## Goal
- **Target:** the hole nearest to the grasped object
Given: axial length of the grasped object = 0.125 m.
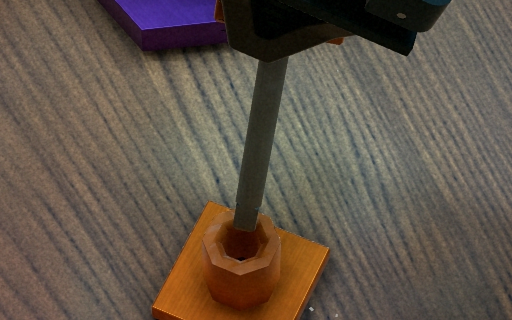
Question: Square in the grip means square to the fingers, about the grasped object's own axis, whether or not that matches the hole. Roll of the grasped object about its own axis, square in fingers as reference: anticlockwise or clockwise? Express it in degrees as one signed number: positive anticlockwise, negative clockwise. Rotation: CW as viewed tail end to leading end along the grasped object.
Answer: 5
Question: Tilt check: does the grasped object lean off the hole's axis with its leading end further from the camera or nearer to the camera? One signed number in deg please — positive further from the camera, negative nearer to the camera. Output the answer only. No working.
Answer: -5
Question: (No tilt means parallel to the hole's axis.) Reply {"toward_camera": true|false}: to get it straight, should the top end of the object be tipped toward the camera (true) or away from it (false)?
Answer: {"toward_camera": true}
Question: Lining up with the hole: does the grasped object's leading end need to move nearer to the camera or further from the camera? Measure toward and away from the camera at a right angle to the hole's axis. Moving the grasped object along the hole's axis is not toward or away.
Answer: nearer
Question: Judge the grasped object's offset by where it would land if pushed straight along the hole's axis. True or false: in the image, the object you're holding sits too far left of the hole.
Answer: False
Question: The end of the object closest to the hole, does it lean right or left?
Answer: It leans left.
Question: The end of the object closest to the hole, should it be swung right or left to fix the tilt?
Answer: It should be swung right.
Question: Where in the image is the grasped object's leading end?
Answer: [244, 224]
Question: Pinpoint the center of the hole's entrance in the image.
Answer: [241, 240]
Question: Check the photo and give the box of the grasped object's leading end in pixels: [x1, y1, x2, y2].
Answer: [233, 214, 256, 234]
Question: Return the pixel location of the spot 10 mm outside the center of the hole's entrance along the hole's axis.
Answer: [241, 226]
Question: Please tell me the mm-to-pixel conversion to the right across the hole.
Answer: 2.8
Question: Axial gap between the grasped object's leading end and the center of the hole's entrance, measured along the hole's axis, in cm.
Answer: 0.95 cm
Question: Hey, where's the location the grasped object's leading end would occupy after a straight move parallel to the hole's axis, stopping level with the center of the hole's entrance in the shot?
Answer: [244, 237]
